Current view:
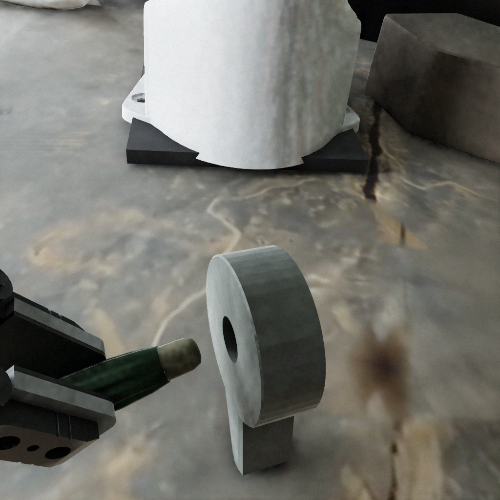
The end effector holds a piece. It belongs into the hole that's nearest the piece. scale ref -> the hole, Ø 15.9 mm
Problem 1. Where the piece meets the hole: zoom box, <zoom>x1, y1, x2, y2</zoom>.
<zoom>60, 260, 270, 470</zoom>
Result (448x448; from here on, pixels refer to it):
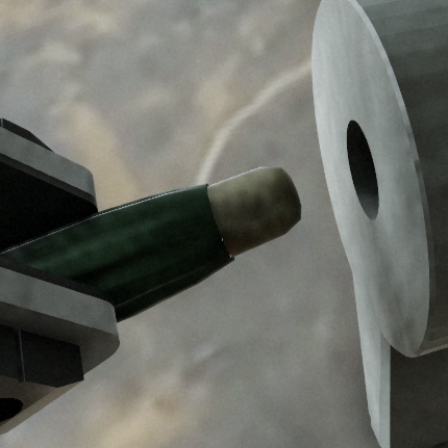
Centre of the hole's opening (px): (362, 169)
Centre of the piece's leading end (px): (297, 190)
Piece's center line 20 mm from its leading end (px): (173, 240)
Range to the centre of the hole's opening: 15.9 cm
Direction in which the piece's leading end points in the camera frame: [0.93, -0.35, 0.14]

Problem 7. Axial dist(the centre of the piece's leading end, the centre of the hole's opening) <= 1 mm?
No
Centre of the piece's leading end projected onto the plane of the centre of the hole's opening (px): (360, 175)

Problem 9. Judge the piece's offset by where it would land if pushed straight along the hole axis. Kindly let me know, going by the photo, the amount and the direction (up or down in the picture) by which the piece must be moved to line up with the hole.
Up, 1 mm

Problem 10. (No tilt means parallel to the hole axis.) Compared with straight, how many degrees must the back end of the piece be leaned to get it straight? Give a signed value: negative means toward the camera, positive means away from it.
-11.9°

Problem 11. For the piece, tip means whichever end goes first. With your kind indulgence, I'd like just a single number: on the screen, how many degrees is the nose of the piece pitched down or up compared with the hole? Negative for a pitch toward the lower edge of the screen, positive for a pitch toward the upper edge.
+8.8°

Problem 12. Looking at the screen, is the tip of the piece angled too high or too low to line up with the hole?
Too high
